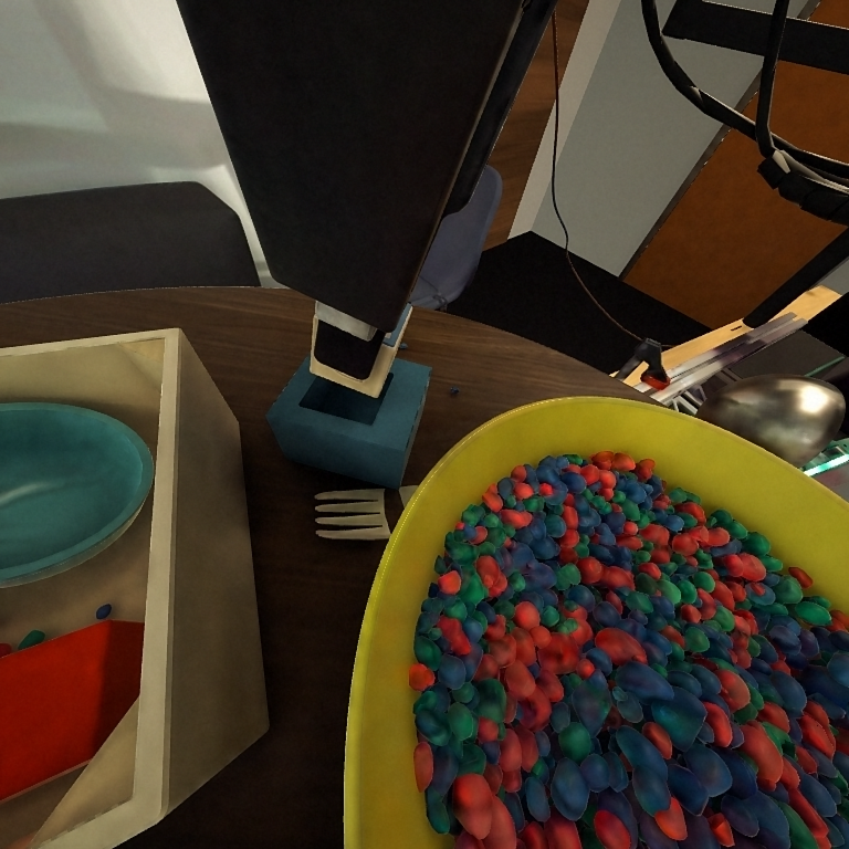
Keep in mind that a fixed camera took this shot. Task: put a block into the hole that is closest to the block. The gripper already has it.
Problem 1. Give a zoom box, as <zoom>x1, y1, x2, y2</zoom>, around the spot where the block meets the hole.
<zoom>240, 310, 420, 490</zoom>
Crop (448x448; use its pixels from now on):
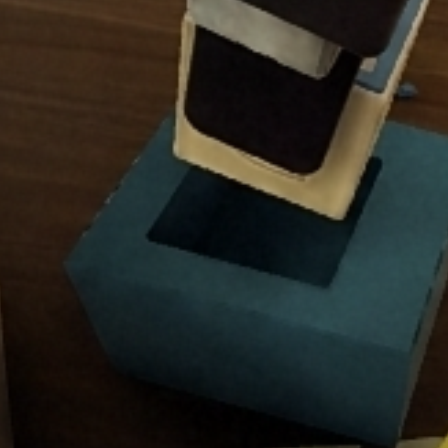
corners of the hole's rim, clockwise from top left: [222, 116], [384, 159], [330, 289], [143, 239]
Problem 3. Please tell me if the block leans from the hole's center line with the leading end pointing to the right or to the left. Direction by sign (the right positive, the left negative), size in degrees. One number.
-12
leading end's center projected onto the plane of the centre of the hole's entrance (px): [290, 171]
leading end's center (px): [288, 134]
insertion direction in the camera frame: [-0.14, 0.58, 0.80]
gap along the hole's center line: 0.0095 m
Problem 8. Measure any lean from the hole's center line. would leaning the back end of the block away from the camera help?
yes
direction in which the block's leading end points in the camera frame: [-0.34, 0.53, 0.78]
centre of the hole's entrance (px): [272, 196]
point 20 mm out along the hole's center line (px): [264, 115]
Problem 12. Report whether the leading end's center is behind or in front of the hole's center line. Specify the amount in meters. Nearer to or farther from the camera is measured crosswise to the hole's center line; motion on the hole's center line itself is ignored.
behind, 0.0063 m
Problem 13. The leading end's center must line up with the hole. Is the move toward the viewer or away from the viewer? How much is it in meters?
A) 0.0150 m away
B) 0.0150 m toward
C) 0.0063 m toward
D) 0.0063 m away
C
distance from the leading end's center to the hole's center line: 0.0073 m
